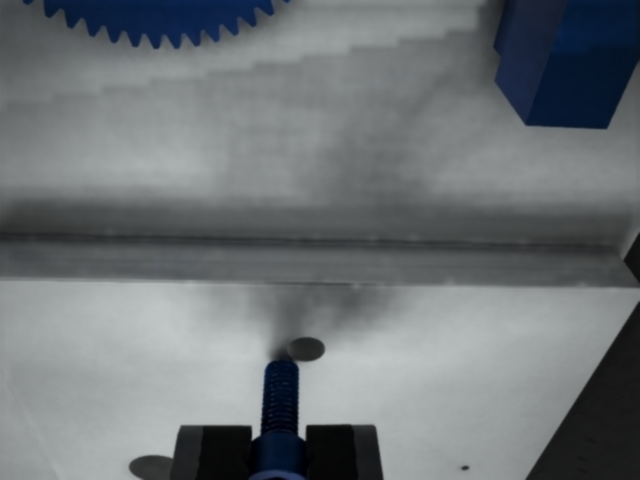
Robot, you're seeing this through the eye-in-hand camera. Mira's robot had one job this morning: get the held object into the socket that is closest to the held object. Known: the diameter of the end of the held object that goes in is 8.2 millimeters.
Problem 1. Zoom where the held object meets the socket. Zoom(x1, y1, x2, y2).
zoom(220, 270, 430, 480)
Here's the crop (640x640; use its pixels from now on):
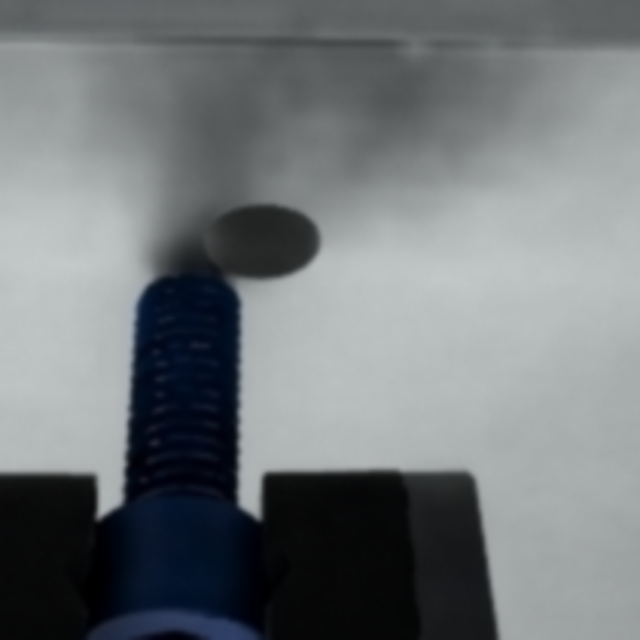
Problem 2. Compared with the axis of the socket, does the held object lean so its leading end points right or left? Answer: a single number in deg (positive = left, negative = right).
-0.5
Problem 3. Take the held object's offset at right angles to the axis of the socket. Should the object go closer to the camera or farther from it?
Closer
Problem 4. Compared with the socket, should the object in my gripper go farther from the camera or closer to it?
It should go closer to the camera.
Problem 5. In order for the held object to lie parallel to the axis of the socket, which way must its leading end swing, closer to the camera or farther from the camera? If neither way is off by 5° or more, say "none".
none
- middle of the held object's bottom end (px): [188, 301]
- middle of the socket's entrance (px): [263, 243]
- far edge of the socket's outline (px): [261, 279]
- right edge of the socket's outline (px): [320, 243]
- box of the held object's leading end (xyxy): [136, 267, 241, 333]
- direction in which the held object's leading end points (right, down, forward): [-0.02, -0.63, 0.77]
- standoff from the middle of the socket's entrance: 2.4 mm
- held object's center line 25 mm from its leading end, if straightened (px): [179, 609]
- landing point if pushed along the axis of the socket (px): [189, 276]
